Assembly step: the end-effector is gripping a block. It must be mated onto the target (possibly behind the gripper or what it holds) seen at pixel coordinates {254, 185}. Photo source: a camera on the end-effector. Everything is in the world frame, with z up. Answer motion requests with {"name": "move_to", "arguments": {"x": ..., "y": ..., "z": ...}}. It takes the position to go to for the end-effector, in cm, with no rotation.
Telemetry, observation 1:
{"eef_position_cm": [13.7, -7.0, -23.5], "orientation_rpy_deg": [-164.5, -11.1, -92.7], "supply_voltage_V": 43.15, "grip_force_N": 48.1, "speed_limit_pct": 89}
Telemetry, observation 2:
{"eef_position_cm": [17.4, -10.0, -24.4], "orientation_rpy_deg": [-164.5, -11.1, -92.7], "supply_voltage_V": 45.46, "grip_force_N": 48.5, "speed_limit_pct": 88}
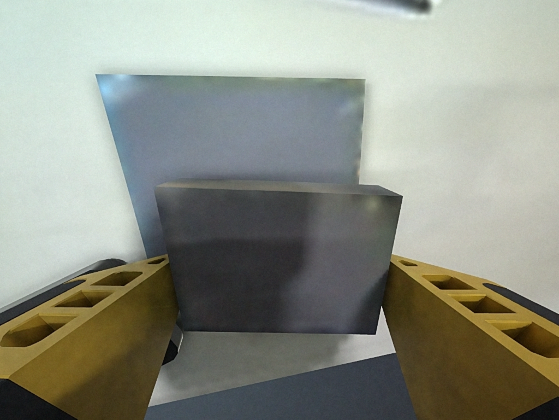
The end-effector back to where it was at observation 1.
{"name": "move_to", "arguments": {"x": 13.7, "y": -7.0, "z": -23.5}}
